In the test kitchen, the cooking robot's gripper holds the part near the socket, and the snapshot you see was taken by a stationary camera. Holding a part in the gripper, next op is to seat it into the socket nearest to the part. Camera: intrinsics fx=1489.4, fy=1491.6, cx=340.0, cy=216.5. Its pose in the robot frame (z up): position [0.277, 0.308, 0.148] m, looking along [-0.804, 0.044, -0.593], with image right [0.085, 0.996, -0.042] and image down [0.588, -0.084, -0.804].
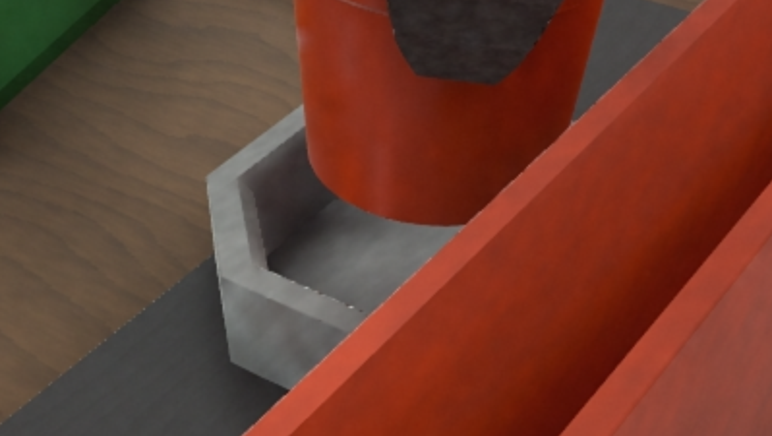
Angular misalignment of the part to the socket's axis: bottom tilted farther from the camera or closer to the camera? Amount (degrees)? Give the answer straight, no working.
0 deg
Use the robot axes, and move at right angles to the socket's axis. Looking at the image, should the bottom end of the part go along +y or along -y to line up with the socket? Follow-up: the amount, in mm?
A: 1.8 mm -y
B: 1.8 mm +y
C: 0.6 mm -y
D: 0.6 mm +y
A
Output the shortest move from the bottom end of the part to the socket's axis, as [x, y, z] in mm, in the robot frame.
[0.2, -1.8, 0.0]
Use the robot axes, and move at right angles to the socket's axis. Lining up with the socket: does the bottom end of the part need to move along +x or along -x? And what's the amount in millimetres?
+x, 0.2 mm
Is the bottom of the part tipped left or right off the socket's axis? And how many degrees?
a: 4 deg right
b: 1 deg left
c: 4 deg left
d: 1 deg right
c
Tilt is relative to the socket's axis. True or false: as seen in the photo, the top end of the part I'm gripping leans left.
False
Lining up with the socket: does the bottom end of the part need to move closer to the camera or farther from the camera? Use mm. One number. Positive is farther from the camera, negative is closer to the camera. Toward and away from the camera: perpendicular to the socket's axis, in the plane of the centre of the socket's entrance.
-0.4
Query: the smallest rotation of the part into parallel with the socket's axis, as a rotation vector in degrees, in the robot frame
[4, 0, 0]
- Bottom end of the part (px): (432, 153)
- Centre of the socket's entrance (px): (419, 196)
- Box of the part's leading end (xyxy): [307, 87, 559, 228]
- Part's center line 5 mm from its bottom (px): (435, 120)
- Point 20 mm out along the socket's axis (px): (417, 63)
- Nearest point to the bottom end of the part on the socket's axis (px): (419, 155)
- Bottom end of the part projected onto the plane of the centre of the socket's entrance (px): (432, 194)
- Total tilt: 4 deg
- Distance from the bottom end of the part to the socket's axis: 1.8 mm
